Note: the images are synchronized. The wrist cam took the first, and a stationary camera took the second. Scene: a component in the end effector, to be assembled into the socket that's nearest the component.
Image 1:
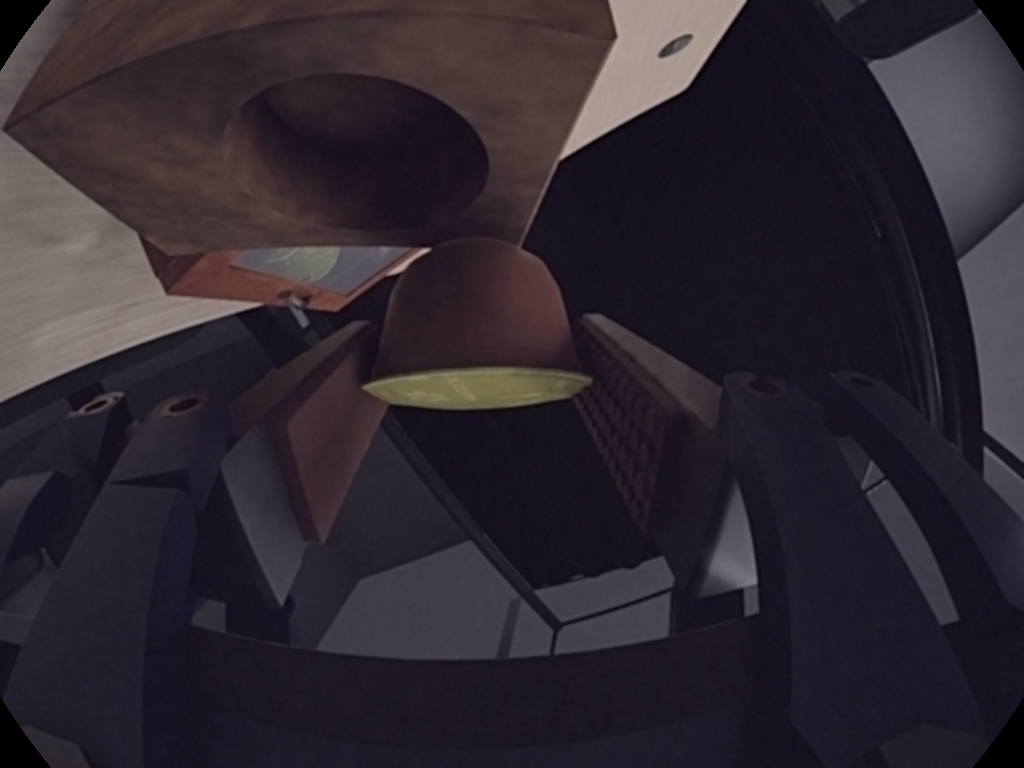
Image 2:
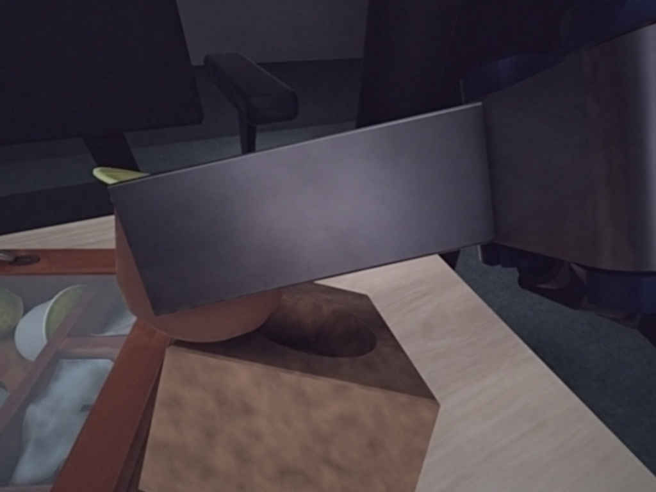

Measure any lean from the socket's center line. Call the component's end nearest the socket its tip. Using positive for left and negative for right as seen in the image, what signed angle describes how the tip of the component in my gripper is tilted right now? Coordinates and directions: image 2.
3.0°

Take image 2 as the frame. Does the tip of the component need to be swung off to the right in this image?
Yes.

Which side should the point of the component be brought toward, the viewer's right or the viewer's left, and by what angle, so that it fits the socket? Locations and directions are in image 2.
The viewer's right, 3.0°

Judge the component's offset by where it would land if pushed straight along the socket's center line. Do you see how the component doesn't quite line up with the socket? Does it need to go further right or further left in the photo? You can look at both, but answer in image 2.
It needs to go further right.

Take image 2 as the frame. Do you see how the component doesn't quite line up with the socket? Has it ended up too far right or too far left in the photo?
It's ended up too far left.

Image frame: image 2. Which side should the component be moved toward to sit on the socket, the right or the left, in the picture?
right

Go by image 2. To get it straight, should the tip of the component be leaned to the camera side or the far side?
Lean it 3.3° to the camera side.

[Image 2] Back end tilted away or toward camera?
toward

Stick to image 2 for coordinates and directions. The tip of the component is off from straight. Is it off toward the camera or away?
away

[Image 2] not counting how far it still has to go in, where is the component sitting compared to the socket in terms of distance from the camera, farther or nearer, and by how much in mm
nearer, 21.5 mm
